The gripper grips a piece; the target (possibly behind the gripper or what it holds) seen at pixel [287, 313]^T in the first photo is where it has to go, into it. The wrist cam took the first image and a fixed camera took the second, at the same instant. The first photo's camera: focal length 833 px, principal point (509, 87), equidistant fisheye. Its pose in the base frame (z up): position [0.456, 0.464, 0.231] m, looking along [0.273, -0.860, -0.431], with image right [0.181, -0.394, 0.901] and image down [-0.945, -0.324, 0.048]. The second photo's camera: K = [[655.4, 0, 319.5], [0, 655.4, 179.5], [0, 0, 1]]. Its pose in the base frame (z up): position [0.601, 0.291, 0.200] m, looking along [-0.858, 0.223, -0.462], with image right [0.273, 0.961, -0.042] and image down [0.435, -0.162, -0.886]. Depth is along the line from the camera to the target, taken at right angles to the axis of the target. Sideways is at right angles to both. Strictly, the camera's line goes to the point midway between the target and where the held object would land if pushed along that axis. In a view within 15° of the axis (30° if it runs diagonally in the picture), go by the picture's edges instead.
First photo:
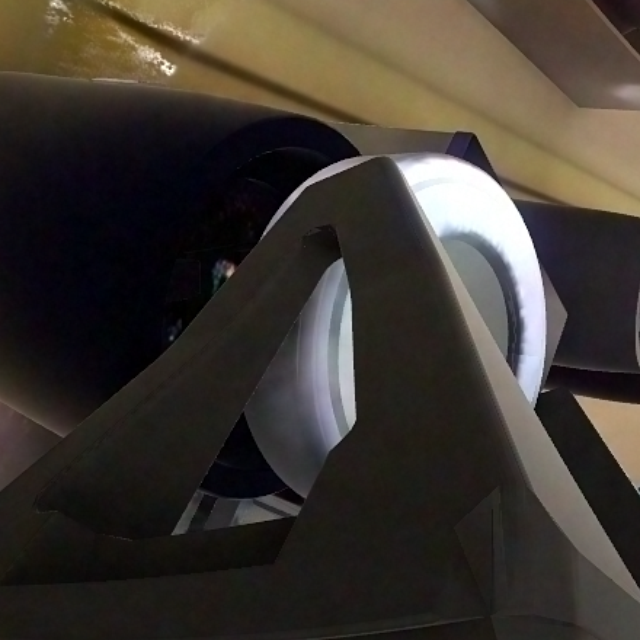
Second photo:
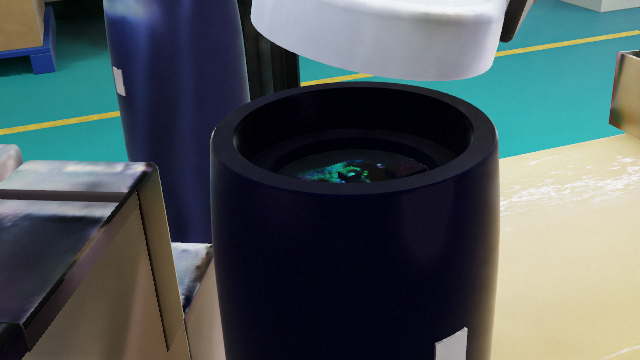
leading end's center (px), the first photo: (380, 336)
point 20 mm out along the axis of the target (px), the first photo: (375, 335)
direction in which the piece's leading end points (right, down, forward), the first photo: [-0.83, 0.10, 0.55]
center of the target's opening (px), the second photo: (352, 127)
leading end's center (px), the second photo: (372, 33)
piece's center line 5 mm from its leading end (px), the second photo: (376, 13)
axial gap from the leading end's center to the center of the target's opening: 24 mm
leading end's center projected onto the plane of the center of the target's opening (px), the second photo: (372, 124)
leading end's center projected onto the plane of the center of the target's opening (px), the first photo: (269, 308)
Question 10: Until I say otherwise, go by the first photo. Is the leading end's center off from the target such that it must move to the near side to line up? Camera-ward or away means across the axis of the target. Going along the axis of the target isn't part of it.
no
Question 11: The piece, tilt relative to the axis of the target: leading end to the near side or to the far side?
far side
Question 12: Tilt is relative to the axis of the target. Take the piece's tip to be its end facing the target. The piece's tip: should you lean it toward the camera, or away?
toward
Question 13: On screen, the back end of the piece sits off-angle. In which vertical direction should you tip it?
Down
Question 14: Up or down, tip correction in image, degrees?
Up 5°
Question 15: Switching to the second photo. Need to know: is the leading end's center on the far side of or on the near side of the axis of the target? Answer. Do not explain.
far side
